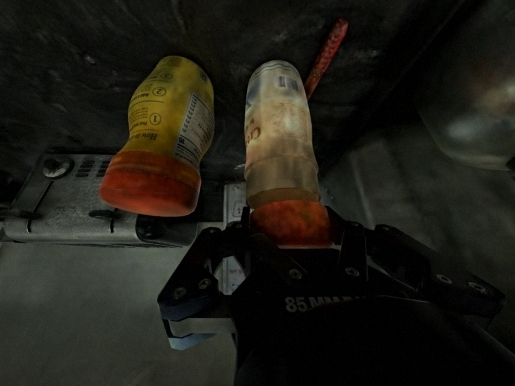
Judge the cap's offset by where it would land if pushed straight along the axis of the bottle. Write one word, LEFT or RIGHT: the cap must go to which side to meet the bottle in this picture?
LEFT
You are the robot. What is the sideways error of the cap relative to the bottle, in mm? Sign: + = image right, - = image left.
+4 mm
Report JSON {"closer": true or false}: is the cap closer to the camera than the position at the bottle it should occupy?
{"closer": false}
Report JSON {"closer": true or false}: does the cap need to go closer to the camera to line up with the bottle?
{"closer": true}
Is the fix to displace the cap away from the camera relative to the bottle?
No
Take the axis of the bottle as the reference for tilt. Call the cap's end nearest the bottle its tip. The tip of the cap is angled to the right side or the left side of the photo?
It is angled to the left side.
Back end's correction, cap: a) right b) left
b
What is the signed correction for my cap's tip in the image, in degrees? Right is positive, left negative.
2°
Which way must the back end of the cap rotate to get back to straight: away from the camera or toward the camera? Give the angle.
Away from the camera, 5°
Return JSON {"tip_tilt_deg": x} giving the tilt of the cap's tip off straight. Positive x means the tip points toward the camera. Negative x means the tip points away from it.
{"tip_tilt_deg": -5}
